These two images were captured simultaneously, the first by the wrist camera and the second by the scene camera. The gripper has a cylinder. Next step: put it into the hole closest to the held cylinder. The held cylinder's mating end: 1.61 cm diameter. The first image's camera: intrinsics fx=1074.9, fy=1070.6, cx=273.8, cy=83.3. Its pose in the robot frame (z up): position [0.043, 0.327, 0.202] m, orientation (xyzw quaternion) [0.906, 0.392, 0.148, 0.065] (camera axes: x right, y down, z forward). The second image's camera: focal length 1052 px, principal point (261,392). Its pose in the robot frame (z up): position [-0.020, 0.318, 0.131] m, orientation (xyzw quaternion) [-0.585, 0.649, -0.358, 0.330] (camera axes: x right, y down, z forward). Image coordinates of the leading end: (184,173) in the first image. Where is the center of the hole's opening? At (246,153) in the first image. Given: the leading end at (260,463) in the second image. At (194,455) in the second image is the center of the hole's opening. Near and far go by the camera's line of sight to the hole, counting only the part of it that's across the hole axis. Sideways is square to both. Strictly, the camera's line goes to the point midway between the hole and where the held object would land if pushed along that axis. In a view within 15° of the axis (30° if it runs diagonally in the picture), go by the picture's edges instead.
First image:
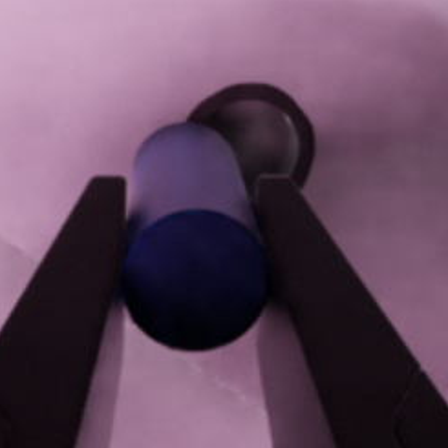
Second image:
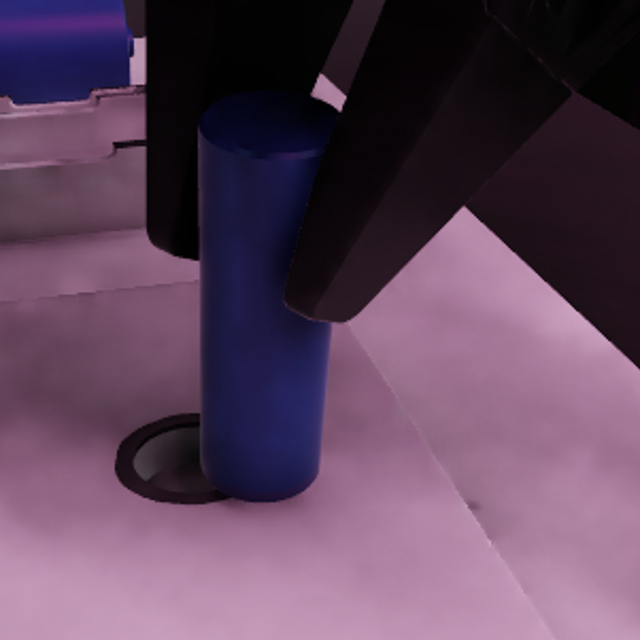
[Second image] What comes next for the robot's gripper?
Swing the cylinder's rear end 8° further from the camera, pivoting on its leading end. Shift the cylinder 0.9 cm to the left and 0.5 cm further from the camera. Then guide it straight in.
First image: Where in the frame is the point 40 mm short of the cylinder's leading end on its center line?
(192,253)
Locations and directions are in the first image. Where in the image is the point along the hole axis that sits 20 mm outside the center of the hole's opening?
(274,195)
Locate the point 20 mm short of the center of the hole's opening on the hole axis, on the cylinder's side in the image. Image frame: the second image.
(187,329)
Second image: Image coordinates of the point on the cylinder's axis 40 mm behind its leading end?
(270,201)
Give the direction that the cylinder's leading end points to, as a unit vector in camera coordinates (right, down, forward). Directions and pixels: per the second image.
[-0.03, 0.77, 0.64]
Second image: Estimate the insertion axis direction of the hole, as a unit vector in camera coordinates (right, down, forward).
[0.01, 0.85, 0.53]
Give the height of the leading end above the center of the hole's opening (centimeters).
0.2 cm
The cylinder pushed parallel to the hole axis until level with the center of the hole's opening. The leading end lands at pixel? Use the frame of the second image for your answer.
(260,472)
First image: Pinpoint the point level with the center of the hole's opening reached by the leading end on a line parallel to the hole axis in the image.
(183,169)
